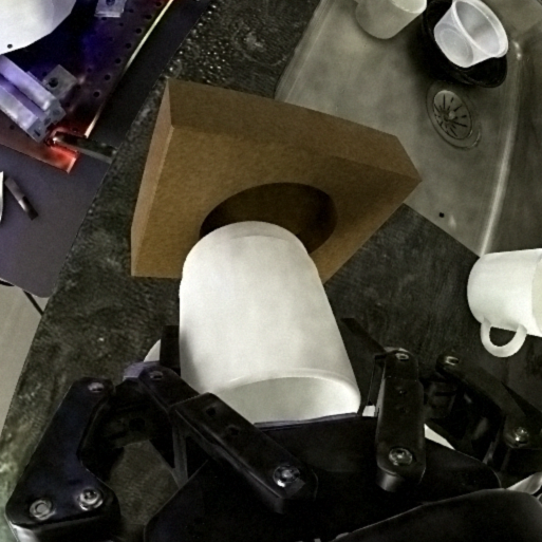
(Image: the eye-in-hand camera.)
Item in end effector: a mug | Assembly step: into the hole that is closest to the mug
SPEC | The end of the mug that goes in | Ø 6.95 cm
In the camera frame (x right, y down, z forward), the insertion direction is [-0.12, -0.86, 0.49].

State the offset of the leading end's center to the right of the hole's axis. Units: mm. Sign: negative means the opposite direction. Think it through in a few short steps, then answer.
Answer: Leading end at (246, 272), hole at (269, 231)
Gap along the axis ≈ 17.2 mm
Pushed straight in, it lands at (241, 245)
Its miss has a component of 30.9 px to the left
Scale that way ≈ 1.87 px/mm
Offset = 30.9 / 1.87 = 16.5 mm
Answer: -16.5

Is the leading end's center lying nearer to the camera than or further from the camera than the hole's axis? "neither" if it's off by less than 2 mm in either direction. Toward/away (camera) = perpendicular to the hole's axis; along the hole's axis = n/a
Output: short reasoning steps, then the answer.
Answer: Leading end at (246, 272), hole at (269, 231)
Gap along the axis ≈ 17.2 mm
Pushed straight in, it lands at (241, 245)
Its miss has a component of 7.6 px further from the camera
Scale that way ≈ 1.06 px/mm
Offset = 7.6 / 1.06 = 7.2 mm
Answer: further

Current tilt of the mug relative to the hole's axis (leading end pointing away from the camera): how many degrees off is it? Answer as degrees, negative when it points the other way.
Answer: 18
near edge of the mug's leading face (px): (233, 221)
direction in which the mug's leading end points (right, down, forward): [-0.06, -0.67, 0.74]
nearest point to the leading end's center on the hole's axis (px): (276, 259)
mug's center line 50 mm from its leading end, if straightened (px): (263, 364)
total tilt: 18°
